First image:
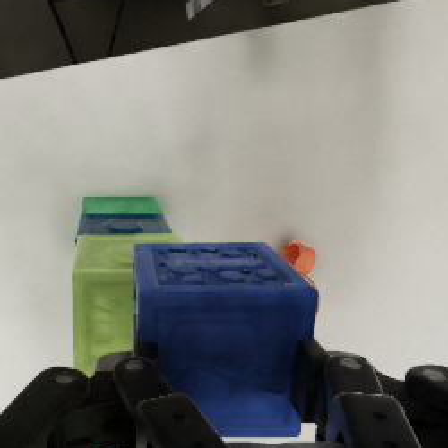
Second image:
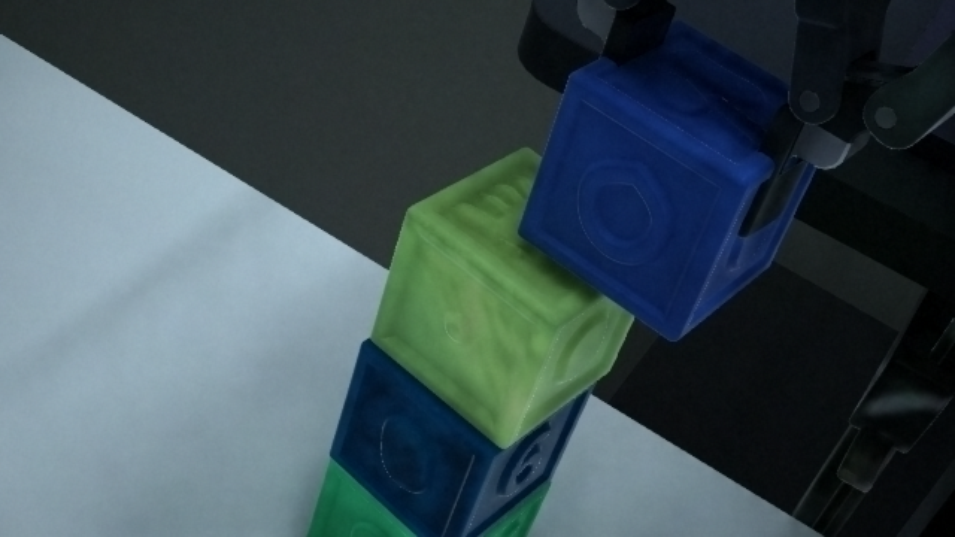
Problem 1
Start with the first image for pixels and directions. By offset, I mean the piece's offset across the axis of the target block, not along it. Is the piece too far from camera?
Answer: No
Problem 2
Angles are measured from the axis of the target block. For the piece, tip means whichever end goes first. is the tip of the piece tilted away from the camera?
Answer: yes
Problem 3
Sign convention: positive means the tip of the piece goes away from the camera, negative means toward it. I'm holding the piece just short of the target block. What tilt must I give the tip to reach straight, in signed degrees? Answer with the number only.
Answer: -2
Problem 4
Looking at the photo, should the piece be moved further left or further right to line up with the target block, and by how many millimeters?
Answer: Further left, 28.9 mm
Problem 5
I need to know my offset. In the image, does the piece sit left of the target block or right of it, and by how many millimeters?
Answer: Right of it, 28.9 mm
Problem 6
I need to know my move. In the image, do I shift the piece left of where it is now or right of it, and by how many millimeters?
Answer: Left of it, 28.9 mm
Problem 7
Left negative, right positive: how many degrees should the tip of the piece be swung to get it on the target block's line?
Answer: -2°
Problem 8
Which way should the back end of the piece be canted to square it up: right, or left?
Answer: It should be canted right.
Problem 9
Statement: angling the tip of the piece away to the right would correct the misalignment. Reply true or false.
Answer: false
